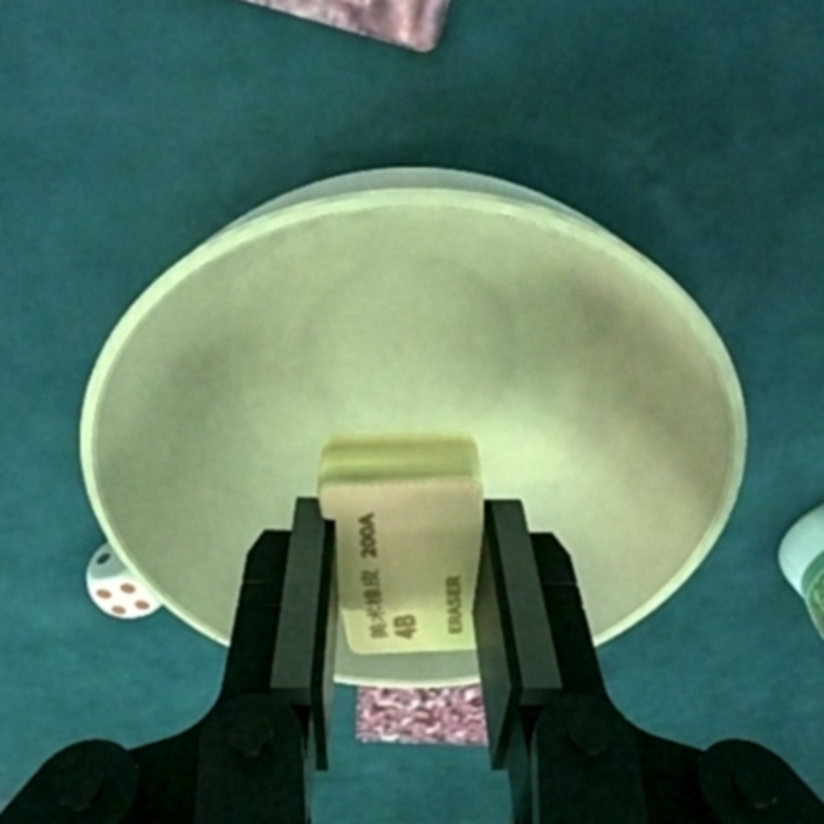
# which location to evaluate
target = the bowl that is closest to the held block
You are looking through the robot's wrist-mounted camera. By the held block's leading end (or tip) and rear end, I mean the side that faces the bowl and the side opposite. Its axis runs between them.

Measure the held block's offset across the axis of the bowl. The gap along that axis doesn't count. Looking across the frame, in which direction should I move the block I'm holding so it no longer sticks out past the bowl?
To the right.

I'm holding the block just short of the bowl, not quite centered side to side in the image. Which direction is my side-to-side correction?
Rightward.

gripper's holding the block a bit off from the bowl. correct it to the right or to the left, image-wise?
to the right

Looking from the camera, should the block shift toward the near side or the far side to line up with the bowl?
Near side

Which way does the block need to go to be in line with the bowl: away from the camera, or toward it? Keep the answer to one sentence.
It needs to go toward the camera.

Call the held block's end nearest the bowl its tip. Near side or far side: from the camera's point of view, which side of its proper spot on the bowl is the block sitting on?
Far side

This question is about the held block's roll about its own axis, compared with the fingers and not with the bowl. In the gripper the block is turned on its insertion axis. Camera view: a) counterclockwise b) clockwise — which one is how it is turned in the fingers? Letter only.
a
